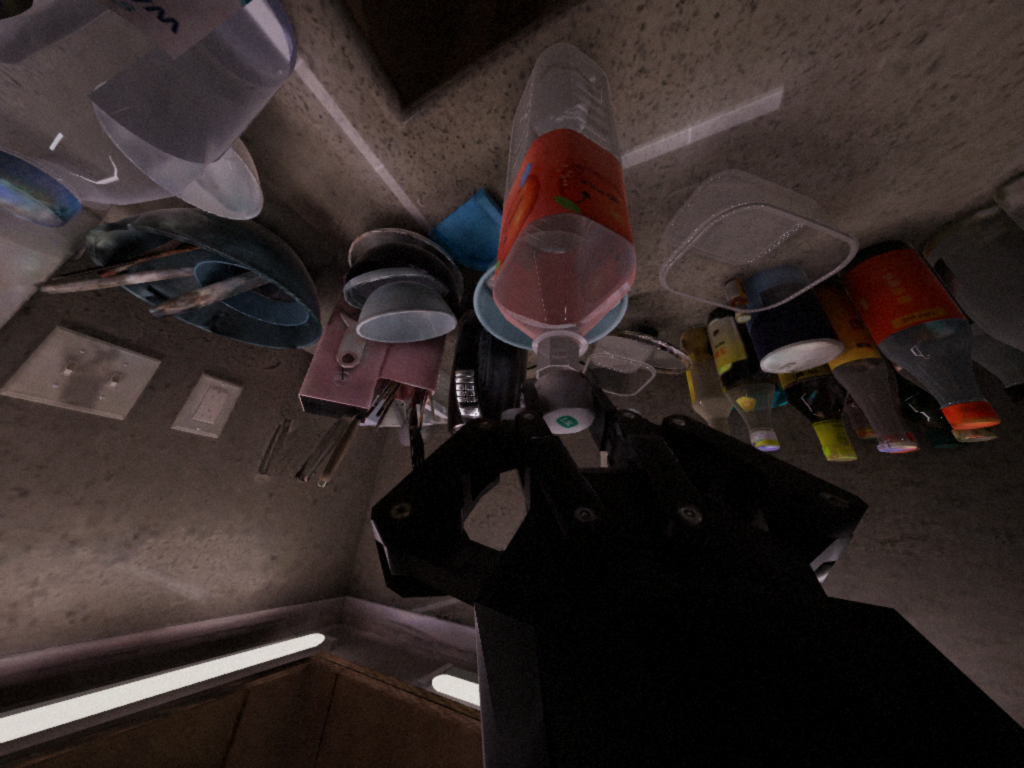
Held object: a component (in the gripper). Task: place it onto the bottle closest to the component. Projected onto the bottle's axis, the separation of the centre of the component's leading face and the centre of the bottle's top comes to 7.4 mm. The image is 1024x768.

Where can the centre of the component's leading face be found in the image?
[561, 386]
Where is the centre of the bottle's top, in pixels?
[557, 375]
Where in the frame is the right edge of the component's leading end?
[590, 384]
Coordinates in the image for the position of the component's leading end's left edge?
[533, 389]
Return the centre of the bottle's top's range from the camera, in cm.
17.1 cm
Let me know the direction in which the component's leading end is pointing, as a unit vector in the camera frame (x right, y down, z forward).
[-0.03, -0.81, 0.59]
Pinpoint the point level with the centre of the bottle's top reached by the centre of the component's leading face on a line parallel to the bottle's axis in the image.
[561, 375]
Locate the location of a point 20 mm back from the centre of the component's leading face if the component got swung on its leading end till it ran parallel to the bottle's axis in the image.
[561, 421]
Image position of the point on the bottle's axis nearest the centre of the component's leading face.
[557, 387]
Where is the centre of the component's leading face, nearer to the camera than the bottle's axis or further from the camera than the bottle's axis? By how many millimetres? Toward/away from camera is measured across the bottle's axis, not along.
Nearer, 0.5 mm
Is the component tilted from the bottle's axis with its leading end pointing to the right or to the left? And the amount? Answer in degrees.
Left, 7 degrees
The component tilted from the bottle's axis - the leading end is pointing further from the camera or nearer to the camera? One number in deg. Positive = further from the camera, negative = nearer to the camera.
10
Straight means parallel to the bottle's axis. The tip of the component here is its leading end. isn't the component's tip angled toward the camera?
no
